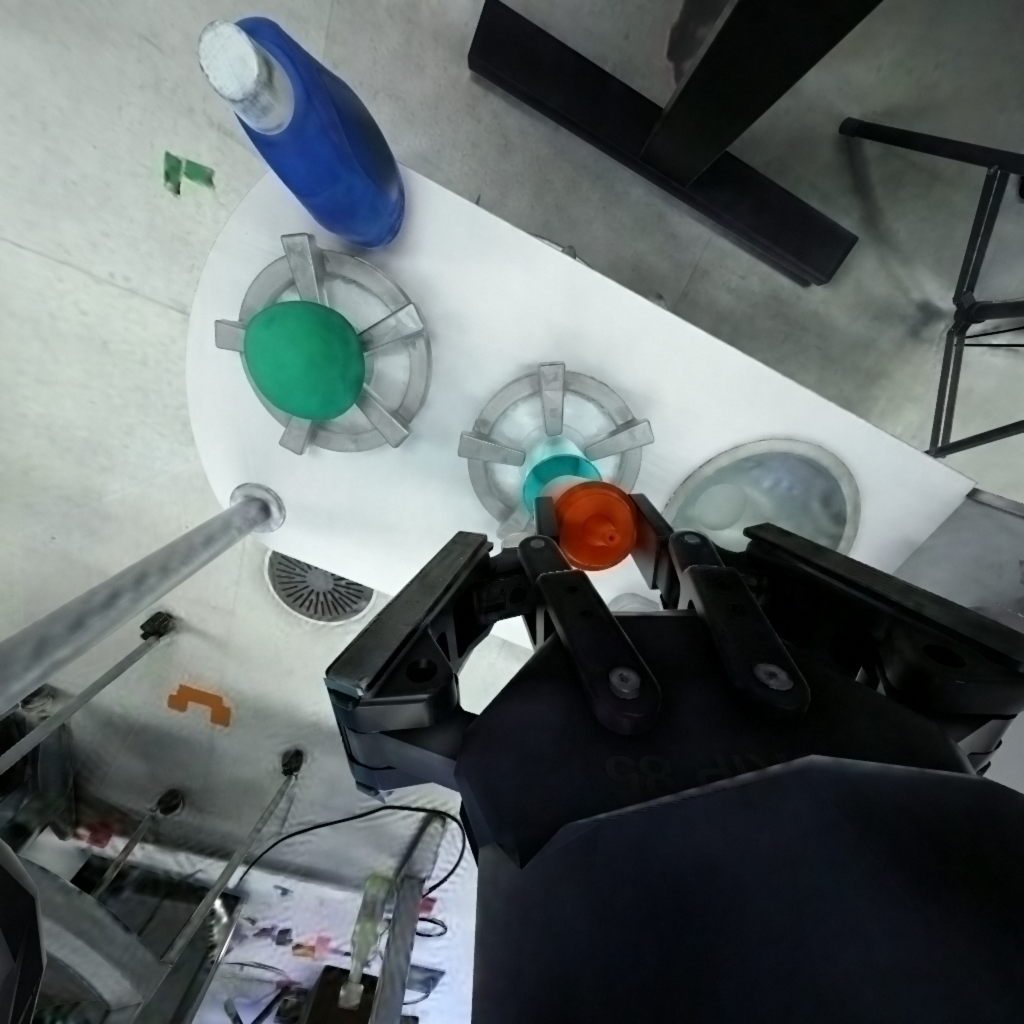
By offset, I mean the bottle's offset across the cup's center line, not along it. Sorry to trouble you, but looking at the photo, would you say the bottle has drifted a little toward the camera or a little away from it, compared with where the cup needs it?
away
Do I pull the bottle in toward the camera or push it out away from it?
Pull it in toward the camera, 5.6 mm.
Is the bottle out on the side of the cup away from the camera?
Yes
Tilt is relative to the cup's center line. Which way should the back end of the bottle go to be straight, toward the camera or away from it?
Away from the camera, by 13.0°.
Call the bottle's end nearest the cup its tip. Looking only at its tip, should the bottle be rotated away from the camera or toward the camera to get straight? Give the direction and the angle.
Toward the camera, 13.0°
